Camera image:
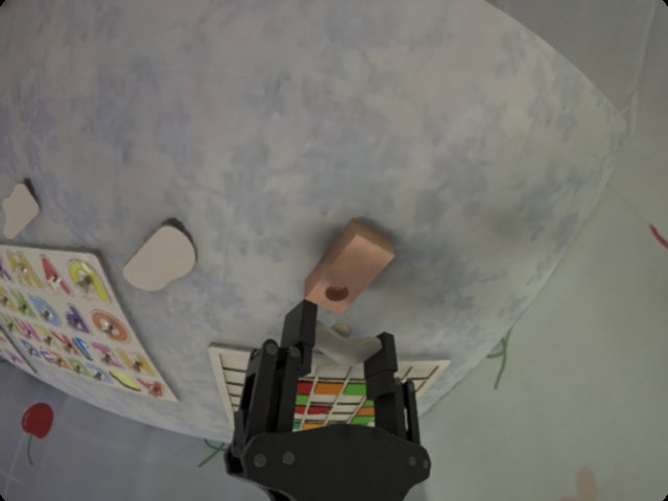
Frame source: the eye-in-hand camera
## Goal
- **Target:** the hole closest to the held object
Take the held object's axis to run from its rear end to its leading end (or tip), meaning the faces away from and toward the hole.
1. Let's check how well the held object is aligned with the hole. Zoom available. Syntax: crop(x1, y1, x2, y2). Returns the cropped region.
crop(250, 260, 370, 380)
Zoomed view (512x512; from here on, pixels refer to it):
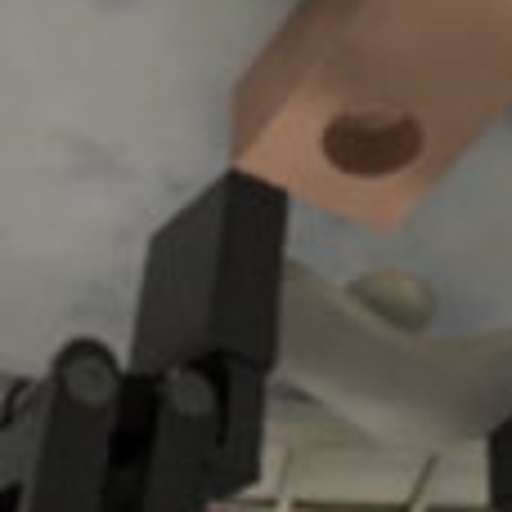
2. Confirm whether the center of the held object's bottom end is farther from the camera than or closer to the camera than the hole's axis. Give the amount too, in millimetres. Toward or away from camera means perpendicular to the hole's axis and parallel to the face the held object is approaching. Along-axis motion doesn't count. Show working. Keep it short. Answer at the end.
Leading end at (384, 286), hole at (371, 141)
Gap along the axis ≈ 22.8 mm
Pushed straight in, it lands at (371, 160)
Its miss has a component of 19.2 px farther from the camera
Scale that way ≈ 5.1 px/mm
Offset = 19.2 / 5.1 = 3.8 mm
Answer: 3.8 mm farther
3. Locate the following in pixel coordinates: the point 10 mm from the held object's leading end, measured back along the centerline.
(391, 349)
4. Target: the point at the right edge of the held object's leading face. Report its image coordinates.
(426, 281)
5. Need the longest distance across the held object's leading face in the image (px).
85
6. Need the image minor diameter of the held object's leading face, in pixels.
52
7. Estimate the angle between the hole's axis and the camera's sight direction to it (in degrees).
44
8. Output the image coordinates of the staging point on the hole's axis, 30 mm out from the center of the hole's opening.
(389, 312)
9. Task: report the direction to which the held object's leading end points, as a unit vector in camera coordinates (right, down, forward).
[-0.07, -0.58, 0.81]
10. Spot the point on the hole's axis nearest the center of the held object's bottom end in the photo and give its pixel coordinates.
(384, 267)
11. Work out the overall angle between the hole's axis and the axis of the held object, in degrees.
1
